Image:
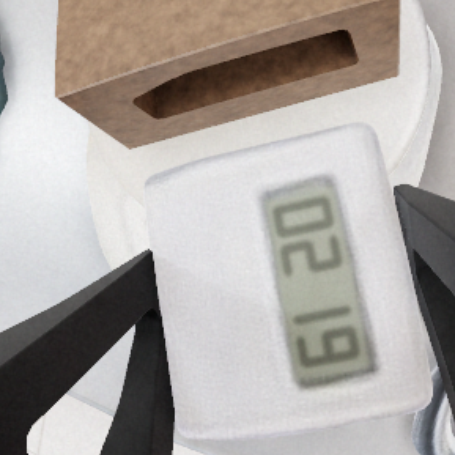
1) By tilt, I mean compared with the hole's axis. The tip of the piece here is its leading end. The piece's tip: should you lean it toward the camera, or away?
away

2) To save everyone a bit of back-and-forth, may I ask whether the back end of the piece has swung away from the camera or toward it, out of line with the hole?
Away

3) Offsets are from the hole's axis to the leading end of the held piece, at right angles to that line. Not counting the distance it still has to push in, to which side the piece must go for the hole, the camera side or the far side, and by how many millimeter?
To the camera side, 1.6 mm.

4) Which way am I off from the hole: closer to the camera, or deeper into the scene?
Deeper into the scene.
